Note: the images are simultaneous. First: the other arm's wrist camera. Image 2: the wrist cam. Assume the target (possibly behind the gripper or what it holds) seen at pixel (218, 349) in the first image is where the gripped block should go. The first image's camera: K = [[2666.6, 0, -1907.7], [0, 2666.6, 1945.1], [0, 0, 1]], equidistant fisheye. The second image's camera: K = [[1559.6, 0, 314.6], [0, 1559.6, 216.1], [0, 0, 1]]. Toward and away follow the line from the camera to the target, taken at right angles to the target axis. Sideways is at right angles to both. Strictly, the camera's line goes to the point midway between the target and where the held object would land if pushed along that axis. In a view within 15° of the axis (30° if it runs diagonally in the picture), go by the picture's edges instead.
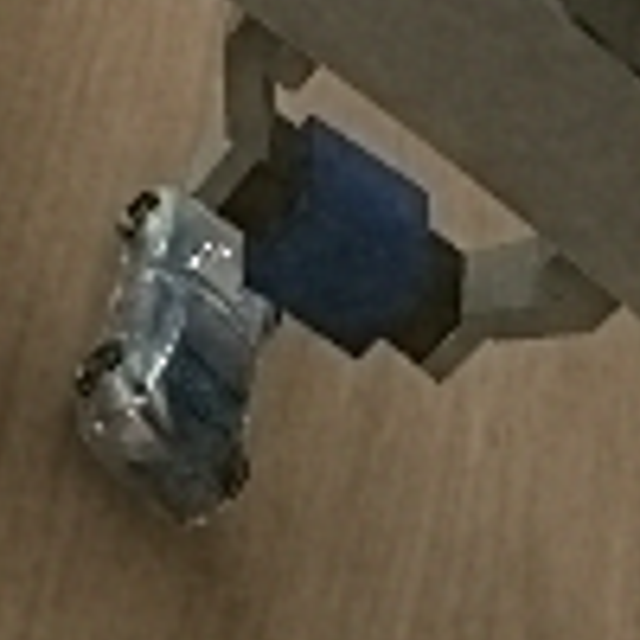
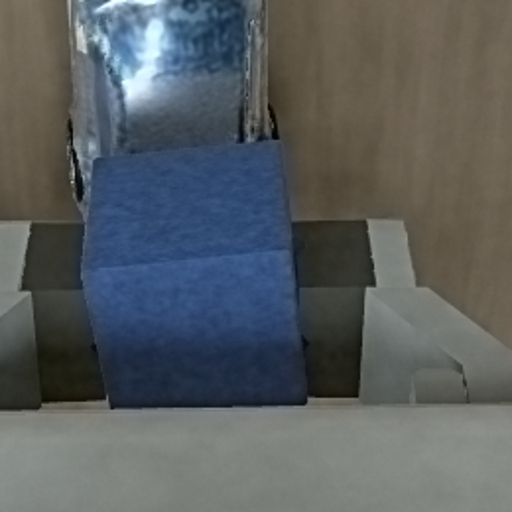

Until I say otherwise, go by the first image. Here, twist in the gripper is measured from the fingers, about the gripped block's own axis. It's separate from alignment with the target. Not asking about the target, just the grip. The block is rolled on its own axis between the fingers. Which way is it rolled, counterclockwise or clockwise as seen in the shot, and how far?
Counterclockwise, 7°

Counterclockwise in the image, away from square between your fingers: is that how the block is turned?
Yes

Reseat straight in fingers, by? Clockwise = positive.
+7°

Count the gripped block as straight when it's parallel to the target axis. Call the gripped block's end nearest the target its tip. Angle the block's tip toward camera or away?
toward

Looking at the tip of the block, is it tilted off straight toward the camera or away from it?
Away

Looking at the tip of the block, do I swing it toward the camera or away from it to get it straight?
Toward

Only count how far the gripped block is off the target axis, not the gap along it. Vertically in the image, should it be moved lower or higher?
Lower

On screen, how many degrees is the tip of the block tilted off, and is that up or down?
9°, down

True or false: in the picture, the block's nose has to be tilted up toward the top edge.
True

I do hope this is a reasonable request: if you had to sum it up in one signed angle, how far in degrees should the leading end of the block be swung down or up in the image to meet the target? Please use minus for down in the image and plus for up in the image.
+9°
